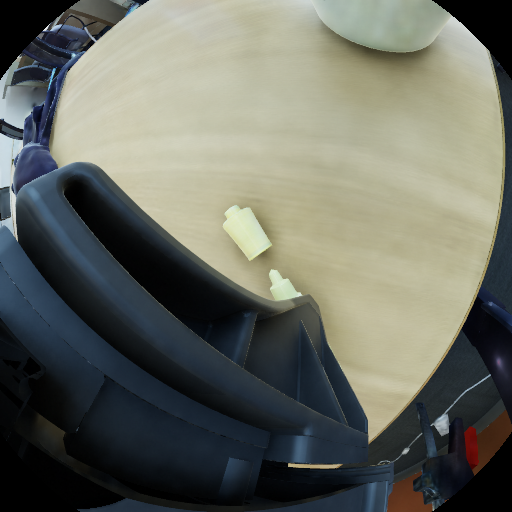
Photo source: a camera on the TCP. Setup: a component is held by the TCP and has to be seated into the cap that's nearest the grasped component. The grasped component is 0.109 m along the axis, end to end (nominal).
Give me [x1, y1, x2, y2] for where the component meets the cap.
[220, 220, 320, 320]
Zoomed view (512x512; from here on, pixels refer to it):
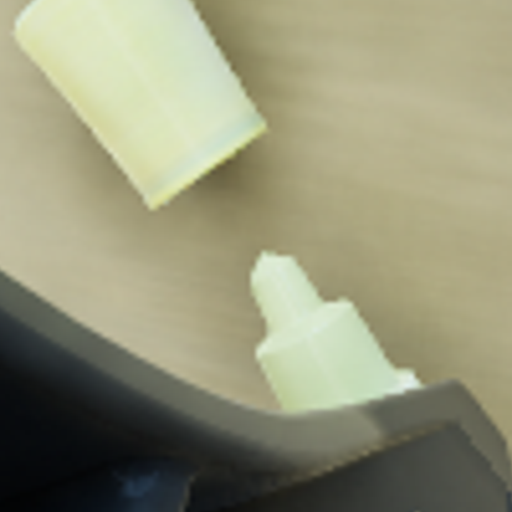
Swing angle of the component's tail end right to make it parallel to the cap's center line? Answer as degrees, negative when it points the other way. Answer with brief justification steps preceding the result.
Leading end at (261, 253)
10 mm back along its center line: (307, 335)
If it were straight, that would be at (314, 330)
The difference has a component of 8.9 px left
At about 9.43 px/mm, that's 8.9 / 9.43 = 0.9 mm
Its tail end leans asin(0.9 / 10) = 5° that way, so its leading end points right
So: 5
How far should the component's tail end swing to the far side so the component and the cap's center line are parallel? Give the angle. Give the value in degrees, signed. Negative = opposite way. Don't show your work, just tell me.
1
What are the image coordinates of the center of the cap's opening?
(210, 169)
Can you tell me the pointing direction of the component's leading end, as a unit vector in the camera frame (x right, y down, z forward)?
[-0.49, -0.87, 0.03]
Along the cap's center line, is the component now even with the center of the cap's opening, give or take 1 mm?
no
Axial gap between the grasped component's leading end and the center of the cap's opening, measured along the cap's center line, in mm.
10.4 mm
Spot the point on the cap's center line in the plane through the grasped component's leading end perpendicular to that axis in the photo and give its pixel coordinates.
(264, 246)
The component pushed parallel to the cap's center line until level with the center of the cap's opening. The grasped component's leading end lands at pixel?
(205, 172)
